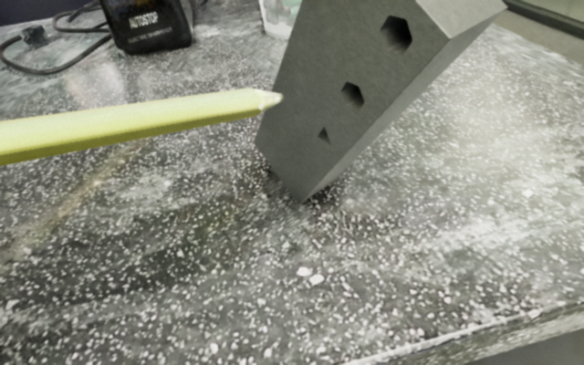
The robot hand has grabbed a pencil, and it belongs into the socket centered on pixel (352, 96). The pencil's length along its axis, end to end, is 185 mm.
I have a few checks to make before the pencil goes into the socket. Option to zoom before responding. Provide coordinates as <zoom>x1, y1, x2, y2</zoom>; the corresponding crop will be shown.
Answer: <zoom>130, 0, 400, 270</zoom>
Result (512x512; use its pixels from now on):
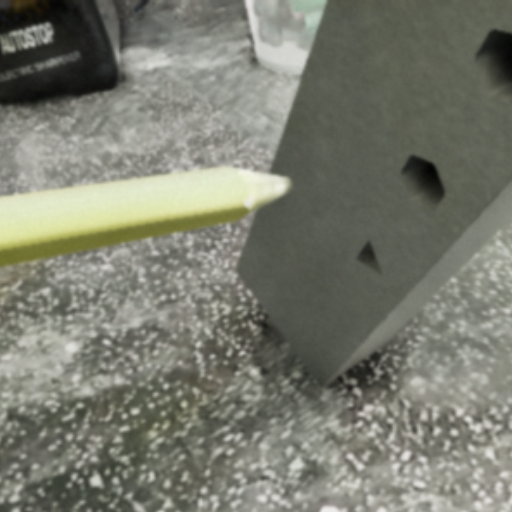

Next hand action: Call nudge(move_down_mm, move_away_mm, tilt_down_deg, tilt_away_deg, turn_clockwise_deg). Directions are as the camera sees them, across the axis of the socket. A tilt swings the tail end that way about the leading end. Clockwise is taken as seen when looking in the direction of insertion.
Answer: nudge(10.1, -2.9, 13, 9, 0)

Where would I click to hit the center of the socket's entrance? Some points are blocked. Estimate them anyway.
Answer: (422,183)

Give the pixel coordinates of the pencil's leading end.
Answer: (289,184)

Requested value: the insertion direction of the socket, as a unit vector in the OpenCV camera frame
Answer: [0.77, -0.49, 0.41]

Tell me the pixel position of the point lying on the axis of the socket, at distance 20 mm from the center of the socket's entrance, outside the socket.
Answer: (336,230)

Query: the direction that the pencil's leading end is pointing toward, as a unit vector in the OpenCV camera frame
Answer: [0.77, -0.27, 0.58]

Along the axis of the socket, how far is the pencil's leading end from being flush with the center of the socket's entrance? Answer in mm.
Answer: 22.3 mm

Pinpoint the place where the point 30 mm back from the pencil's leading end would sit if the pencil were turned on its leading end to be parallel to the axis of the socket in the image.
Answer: (125,265)
